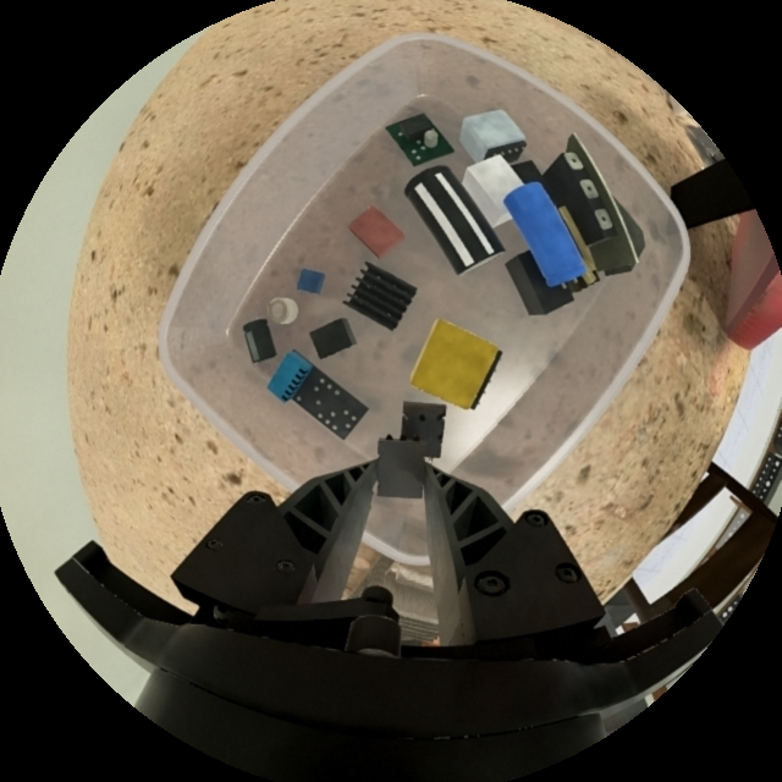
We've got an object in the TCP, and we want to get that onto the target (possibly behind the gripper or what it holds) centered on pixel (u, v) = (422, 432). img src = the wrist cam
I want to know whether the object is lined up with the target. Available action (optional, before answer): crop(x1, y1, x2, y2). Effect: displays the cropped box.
crop(330, 370, 500, 540)
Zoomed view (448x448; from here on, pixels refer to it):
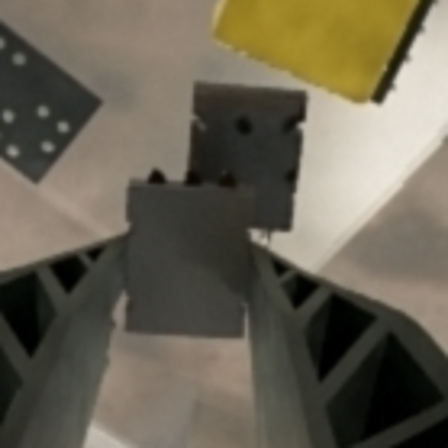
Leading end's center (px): [188, 255]
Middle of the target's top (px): [244, 163]
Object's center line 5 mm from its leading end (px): [187, 267]
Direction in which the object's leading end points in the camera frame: [0.08, -0.13, 0.99]
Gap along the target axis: 13.1 mm
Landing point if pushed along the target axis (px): [193, 219]
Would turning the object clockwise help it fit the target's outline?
Yes.
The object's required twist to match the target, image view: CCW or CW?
CW
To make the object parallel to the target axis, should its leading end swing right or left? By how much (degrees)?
Right, 1.2°
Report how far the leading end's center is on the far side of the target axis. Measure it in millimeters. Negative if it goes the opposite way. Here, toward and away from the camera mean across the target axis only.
11.4
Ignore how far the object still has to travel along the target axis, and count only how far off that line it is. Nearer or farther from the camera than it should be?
farther
